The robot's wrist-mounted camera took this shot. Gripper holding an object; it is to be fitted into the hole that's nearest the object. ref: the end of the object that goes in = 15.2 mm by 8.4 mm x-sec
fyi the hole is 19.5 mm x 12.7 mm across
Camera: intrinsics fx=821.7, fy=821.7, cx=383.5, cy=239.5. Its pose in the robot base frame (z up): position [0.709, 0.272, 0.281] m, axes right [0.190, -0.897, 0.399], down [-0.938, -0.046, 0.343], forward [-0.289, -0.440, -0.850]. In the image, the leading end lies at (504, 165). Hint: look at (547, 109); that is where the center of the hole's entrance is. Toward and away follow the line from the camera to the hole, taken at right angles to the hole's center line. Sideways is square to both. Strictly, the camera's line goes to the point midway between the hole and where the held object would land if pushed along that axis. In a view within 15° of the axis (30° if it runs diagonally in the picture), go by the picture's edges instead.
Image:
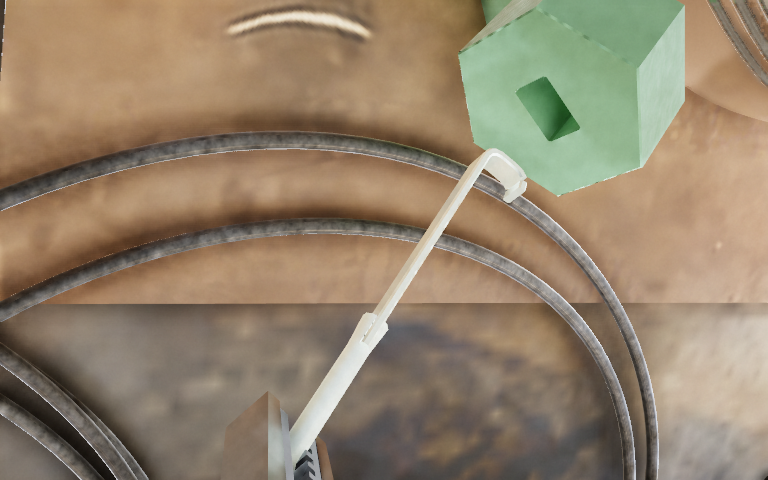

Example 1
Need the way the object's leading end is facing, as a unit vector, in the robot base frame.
[0.58, -0.64, -0.51]

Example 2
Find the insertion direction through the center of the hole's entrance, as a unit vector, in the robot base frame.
[0.50, -0.71, -0.50]

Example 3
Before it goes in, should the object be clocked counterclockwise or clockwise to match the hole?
clockwise

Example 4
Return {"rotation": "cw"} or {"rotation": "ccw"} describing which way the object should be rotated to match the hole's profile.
{"rotation": "cw"}

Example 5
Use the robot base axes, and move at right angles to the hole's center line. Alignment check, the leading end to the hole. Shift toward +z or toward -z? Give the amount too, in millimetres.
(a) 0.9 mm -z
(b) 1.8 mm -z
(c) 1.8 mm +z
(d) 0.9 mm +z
b
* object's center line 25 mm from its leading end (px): (466, 227)

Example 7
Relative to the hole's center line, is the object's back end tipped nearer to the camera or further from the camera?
further

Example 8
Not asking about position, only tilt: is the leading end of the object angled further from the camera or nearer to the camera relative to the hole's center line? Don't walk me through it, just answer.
nearer
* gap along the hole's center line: 31.8 mm

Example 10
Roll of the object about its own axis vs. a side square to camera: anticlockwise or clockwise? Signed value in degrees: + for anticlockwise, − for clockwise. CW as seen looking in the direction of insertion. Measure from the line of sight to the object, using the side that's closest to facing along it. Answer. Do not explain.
-13

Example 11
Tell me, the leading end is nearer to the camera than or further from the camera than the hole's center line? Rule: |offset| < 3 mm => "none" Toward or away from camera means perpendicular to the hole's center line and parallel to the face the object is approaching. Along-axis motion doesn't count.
none
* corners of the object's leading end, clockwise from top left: (479, 158), (495, 144), (529, 172), (512, 185)

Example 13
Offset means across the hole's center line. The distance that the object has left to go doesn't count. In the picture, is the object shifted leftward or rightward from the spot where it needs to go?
It's shifted rightward.

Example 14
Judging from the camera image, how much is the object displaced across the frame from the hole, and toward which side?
0.6 mm toward the right
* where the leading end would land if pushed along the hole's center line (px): (552, 106)
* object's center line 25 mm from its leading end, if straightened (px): (460, 219)

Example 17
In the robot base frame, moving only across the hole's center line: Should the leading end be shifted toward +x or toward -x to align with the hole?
-x
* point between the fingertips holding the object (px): (276, 437)

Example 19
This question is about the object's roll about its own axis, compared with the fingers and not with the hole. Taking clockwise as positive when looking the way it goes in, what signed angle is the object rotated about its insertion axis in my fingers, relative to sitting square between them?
-15°
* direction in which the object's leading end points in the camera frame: [0.48, -0.69, 0.55]
